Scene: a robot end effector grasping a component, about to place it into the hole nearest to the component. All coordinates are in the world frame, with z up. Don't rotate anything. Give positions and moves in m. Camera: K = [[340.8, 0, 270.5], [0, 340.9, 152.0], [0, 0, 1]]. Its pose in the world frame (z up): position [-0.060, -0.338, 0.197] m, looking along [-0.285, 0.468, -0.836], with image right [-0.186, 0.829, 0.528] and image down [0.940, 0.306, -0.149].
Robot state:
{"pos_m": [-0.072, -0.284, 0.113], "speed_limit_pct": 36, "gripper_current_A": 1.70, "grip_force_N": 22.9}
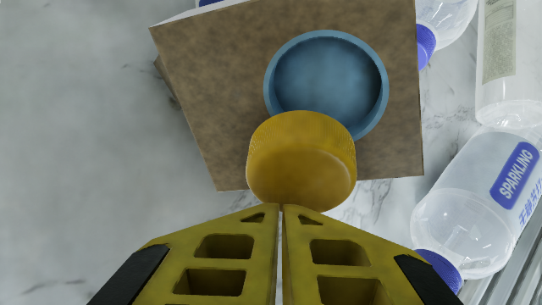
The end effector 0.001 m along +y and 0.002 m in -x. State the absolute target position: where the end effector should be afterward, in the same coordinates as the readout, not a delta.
[-0.074, -0.283, 0.113]
